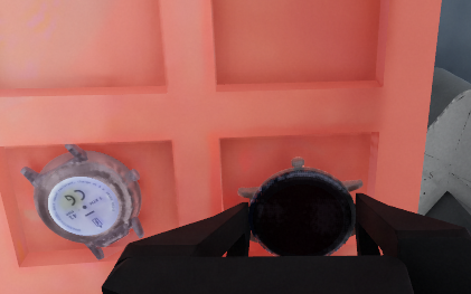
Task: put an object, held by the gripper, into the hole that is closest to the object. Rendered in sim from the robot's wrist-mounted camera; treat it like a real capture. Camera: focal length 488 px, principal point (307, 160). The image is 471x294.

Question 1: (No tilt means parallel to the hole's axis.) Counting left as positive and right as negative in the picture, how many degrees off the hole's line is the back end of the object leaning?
8°

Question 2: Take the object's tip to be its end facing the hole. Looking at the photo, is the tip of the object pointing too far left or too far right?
It's pointing too far right.
